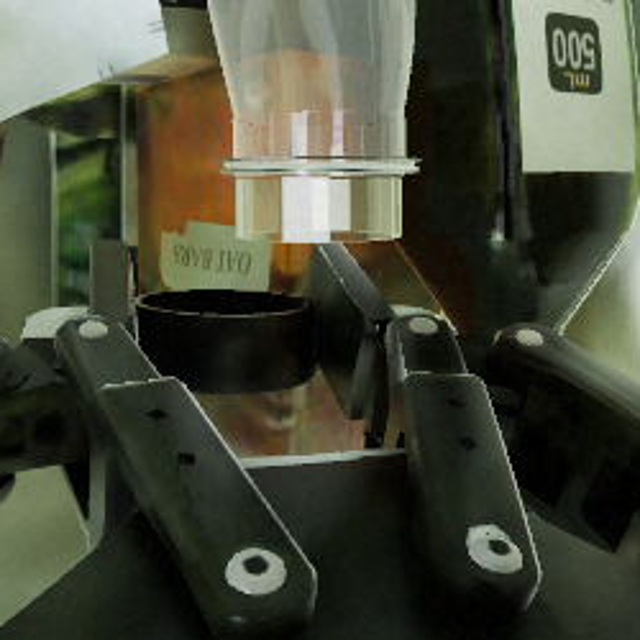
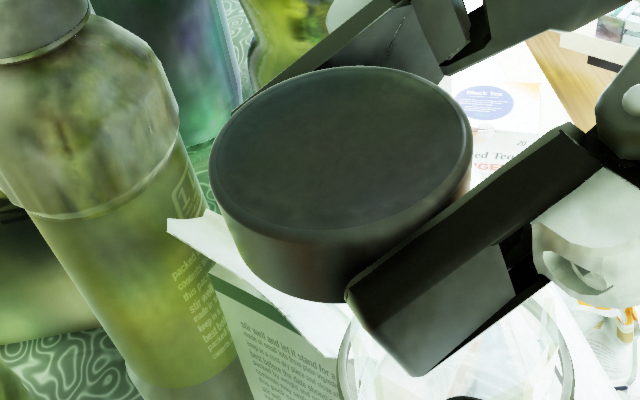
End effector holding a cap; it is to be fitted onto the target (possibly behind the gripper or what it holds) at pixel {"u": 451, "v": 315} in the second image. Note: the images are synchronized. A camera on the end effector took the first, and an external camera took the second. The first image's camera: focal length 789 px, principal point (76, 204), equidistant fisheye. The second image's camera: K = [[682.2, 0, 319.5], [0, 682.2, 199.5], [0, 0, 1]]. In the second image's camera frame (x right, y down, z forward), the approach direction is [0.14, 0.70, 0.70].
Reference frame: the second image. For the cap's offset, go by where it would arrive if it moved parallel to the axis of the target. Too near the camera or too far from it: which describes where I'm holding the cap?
Too far from it.
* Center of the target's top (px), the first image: (319, 237)
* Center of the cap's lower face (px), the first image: (223, 299)
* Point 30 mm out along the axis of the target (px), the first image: (315, 384)
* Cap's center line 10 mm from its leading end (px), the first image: (222, 347)
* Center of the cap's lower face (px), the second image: (349, 210)
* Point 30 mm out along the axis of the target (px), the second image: (449, 182)
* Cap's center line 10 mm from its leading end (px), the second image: (341, 166)
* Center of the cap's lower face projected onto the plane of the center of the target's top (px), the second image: (357, 261)
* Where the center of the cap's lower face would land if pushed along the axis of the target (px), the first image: (223, 235)
